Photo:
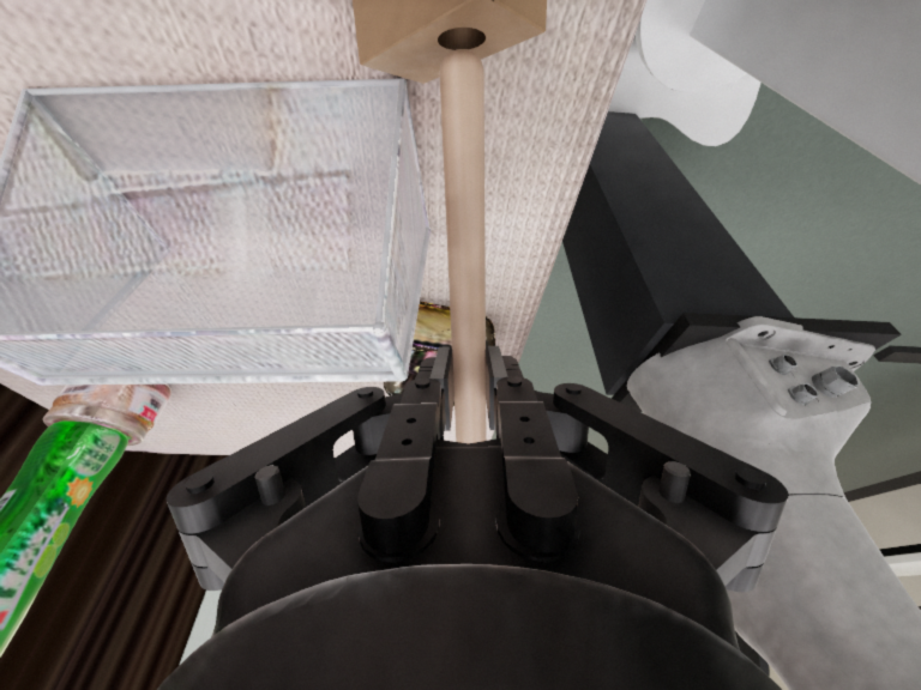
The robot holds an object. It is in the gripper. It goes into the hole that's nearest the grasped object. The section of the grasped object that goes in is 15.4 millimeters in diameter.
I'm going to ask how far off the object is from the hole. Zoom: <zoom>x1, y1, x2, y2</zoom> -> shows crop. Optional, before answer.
<zoom>330, 0, 560, 230</zoom>
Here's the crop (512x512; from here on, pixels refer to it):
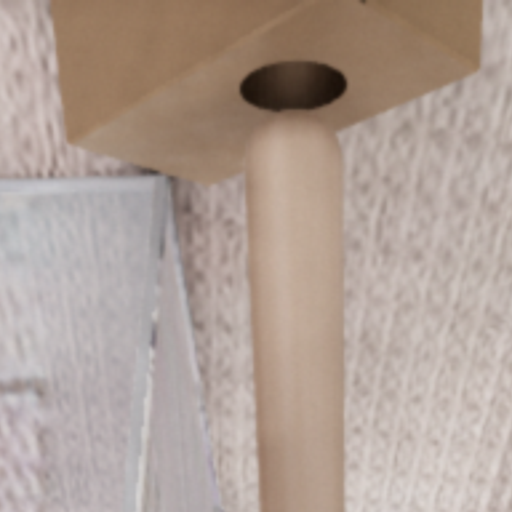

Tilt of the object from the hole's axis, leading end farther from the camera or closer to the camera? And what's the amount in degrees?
1° farther

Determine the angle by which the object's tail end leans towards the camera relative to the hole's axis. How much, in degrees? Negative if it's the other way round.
1

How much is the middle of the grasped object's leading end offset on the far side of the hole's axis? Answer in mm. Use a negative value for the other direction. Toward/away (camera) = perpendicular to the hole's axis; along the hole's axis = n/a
-2.1

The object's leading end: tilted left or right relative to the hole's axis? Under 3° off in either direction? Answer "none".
none

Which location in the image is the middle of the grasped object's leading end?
[292, 121]

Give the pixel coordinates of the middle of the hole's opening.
[293, 88]

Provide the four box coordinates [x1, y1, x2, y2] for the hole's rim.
[239, 60, 346, 112]

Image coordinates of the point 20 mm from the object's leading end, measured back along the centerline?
[296, 272]

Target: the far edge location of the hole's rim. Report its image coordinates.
[293, 112]

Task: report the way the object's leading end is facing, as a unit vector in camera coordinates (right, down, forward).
[-0.03, -0.94, -0.33]

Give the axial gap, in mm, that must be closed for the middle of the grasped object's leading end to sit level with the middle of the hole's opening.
4.8 mm

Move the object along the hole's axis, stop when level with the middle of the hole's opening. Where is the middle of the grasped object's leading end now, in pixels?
[290, 81]

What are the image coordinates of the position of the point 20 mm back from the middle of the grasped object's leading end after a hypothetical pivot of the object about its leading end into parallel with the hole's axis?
[296, 272]
